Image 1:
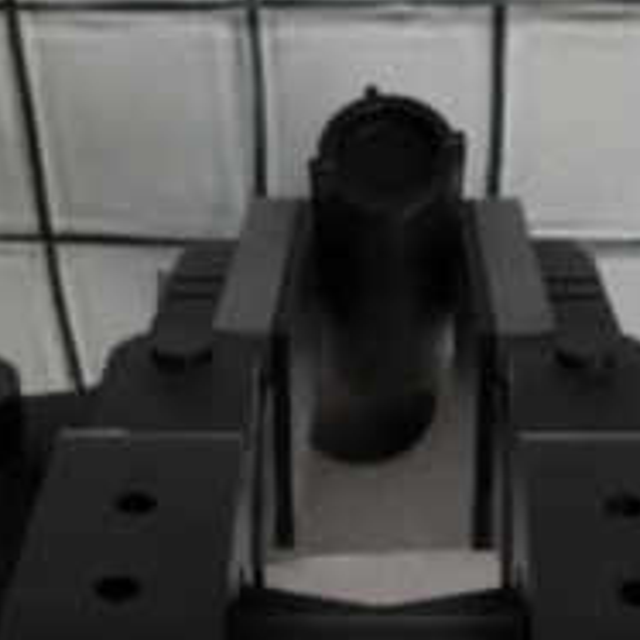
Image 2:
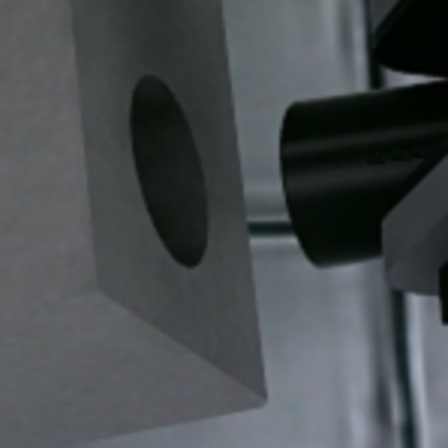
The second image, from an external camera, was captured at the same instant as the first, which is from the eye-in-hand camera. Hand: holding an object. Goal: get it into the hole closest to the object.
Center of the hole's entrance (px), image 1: [363, 396]
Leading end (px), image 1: [387, 340]
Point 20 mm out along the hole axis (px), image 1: [350, 329]
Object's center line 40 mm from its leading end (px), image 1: [387, 160]
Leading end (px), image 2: [307, 185]
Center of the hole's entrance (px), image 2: [170, 170]
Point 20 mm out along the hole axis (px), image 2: [372, 123]
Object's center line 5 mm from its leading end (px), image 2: [359, 177]
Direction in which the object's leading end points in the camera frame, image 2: [-0.91, 0.17, 0.38]
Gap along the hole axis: 12.6 mm
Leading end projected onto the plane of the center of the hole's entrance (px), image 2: [181, 214]
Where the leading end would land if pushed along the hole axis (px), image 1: [393, 381]
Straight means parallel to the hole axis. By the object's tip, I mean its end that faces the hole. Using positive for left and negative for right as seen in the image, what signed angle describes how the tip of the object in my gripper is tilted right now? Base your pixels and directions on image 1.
4°
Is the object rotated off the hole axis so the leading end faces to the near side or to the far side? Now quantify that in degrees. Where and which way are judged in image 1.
0°
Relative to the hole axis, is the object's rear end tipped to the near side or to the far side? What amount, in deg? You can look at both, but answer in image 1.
0°
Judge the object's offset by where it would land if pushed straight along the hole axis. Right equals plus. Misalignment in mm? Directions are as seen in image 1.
4.1 mm
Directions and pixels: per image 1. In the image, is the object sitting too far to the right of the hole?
Yes
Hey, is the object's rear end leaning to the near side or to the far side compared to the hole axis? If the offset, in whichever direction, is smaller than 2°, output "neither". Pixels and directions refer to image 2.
neither
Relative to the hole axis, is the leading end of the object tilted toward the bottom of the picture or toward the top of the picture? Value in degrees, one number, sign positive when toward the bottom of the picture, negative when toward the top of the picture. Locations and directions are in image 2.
-4
